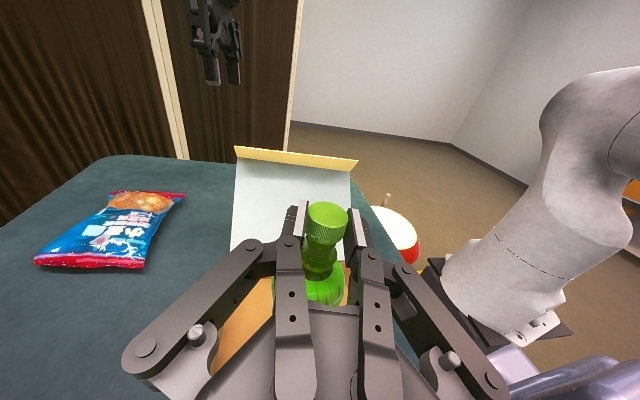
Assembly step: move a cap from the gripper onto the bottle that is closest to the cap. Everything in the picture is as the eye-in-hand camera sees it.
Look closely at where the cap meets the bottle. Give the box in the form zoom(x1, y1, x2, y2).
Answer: zoom(270, 190, 370, 290)
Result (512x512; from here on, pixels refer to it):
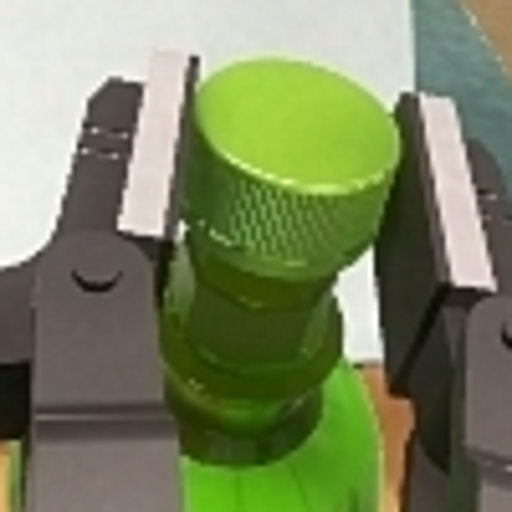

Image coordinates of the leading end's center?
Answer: [275, 201]

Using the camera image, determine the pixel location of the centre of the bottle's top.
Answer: [262, 253]

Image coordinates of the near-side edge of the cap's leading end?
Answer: [254, 274]

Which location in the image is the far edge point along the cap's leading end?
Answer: [293, 140]

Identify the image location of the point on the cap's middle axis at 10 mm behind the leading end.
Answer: [290, 149]

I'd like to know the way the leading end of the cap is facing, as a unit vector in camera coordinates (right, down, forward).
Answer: [-0.19, 0.81, 0.55]

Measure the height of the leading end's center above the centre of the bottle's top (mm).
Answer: 12.6

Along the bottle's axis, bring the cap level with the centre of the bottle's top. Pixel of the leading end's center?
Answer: [258, 260]

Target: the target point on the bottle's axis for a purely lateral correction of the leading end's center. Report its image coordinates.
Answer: [279, 194]

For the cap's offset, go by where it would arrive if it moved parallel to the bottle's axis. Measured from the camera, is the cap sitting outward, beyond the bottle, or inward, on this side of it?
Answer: Inward

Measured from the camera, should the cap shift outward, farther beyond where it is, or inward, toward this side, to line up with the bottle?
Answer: Outward
